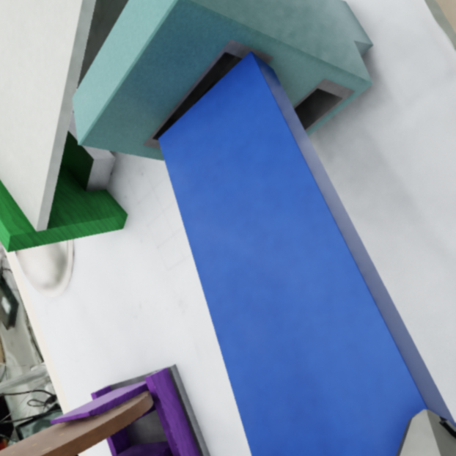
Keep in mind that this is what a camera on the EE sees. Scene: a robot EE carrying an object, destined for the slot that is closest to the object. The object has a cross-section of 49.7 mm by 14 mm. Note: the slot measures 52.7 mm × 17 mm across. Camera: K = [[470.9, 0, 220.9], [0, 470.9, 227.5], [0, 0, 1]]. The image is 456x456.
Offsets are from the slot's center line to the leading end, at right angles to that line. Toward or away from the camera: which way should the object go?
Away from the camera
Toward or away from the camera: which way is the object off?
Toward the camera
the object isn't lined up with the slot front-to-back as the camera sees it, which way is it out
forward, toward the camera
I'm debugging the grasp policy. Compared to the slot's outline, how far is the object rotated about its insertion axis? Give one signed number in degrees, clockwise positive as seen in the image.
13.2°
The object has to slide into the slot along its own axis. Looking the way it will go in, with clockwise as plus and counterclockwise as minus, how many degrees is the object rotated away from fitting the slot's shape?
+13.2°
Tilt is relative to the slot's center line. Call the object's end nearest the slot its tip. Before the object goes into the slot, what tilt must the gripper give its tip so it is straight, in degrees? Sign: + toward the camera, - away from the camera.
+6.8°
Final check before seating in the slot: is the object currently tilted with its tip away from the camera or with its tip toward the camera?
It is tilted with its tip 6.8° away from the camera.
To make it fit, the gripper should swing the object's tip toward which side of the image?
Right
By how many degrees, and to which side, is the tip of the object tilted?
4.6° to the left
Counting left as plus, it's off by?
-4.0 mm
